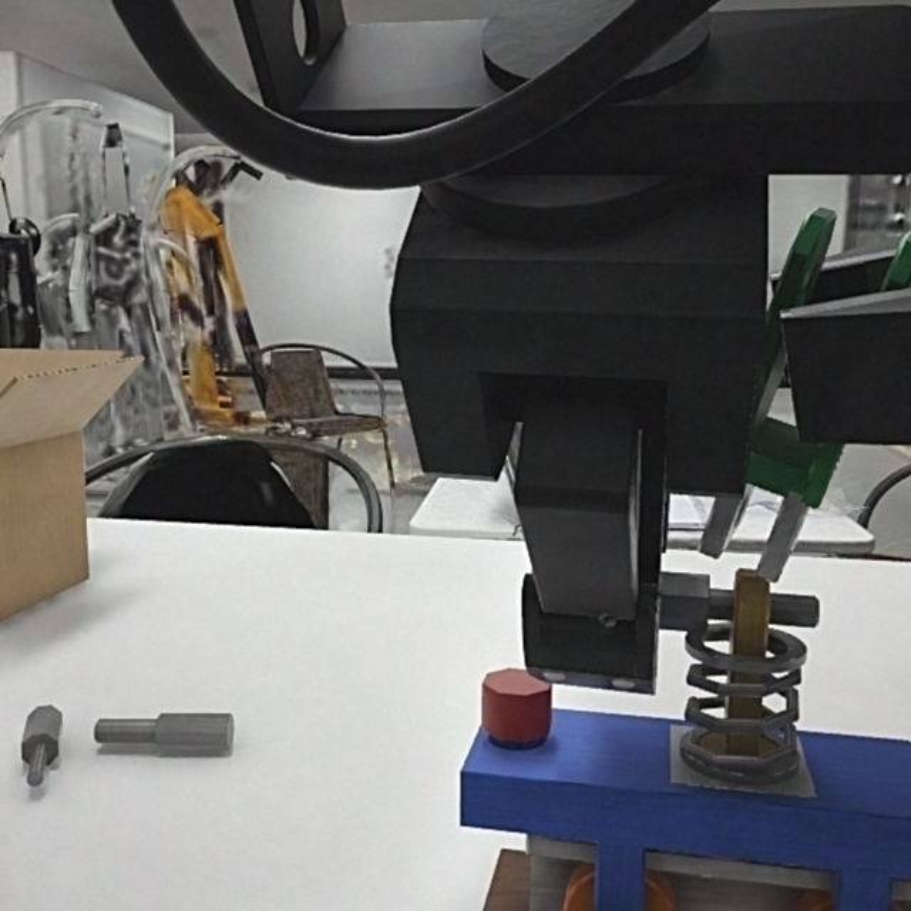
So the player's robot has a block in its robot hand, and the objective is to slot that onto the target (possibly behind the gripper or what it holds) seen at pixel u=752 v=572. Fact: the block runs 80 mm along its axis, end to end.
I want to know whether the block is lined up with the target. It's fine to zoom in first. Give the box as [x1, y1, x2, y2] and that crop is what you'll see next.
[620, 400, 870, 650]
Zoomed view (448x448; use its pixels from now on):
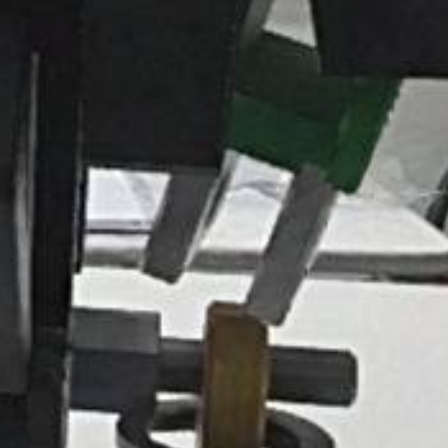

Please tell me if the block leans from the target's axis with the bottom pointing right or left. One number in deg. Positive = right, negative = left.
-15

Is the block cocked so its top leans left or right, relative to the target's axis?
right

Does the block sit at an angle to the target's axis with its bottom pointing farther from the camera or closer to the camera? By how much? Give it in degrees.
farther, 13°

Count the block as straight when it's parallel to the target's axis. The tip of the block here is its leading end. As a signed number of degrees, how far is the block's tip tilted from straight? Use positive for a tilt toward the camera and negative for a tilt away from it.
-13°

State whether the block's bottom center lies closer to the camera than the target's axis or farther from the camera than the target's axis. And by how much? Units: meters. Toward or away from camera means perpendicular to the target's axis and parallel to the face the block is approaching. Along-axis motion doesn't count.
closer, 0.004 m

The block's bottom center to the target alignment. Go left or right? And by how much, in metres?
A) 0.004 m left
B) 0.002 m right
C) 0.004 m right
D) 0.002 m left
B

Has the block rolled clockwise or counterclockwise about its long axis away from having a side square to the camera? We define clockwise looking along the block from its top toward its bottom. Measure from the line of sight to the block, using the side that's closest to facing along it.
clockwise

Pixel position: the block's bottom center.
(227, 264)

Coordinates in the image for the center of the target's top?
(237, 308)

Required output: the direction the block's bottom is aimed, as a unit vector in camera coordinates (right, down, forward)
[-0.19, 0.88, 0.43]

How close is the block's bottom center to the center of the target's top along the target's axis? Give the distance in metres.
0.007 m

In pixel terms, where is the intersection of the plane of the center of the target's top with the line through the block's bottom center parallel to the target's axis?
(224, 314)

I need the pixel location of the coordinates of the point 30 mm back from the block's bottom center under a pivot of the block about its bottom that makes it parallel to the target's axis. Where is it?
(240, 45)
